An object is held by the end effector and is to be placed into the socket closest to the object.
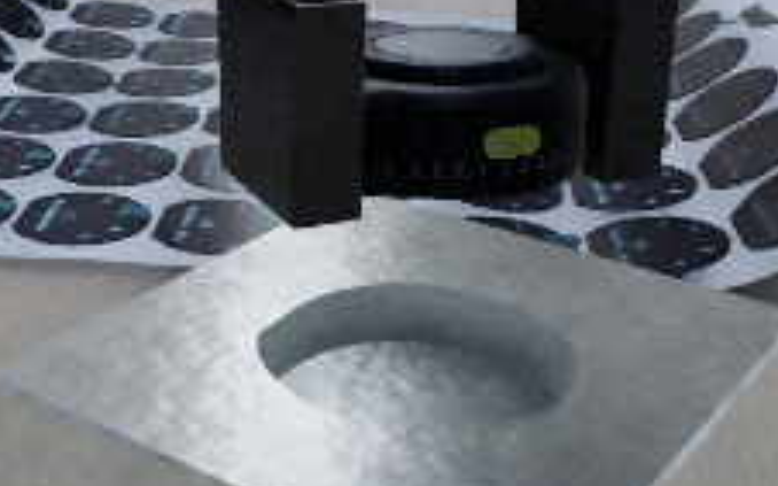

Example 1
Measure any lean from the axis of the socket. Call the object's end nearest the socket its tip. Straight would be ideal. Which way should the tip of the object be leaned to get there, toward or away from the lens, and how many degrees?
Away from the lens, 2°

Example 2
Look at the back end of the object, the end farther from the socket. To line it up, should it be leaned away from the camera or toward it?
Toward it

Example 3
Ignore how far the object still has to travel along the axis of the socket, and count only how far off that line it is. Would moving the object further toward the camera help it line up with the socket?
Yes

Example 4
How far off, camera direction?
4.3 mm too far from the camera.

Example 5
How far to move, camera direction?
4.3 mm toward the camera.

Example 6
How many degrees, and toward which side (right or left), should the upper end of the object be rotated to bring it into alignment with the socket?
3° to the right
